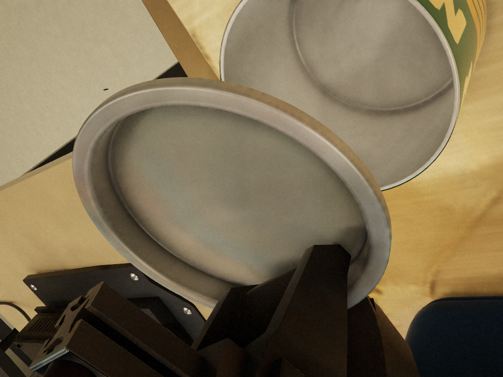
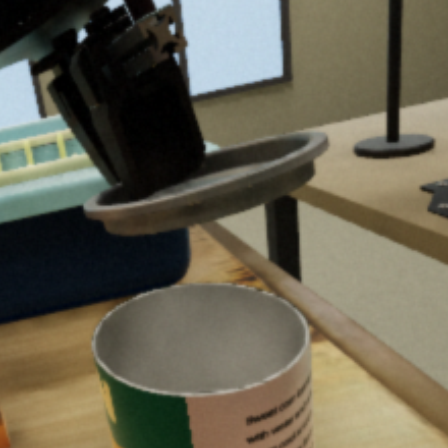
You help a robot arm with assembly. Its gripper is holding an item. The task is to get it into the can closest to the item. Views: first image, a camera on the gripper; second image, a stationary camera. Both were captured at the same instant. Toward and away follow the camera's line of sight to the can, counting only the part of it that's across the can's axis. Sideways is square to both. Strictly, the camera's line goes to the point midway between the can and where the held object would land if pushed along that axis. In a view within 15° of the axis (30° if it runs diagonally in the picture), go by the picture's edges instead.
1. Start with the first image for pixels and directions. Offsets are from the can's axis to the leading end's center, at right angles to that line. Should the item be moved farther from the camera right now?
No
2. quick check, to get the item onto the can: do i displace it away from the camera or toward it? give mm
toward the camera, 8.1 mm
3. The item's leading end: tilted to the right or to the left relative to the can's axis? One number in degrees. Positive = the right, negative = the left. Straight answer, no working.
-10
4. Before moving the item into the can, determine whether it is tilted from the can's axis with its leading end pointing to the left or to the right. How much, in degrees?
left, 10 degrees
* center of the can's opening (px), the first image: (326, 95)
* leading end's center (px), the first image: (234, 199)
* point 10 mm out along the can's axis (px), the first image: (312, 114)
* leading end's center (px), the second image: (203, 198)
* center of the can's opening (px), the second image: (193, 328)
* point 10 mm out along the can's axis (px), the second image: (190, 300)
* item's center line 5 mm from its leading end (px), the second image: (198, 182)
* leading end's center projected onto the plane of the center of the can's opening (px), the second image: (217, 320)
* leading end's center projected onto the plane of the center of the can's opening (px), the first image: (304, 110)
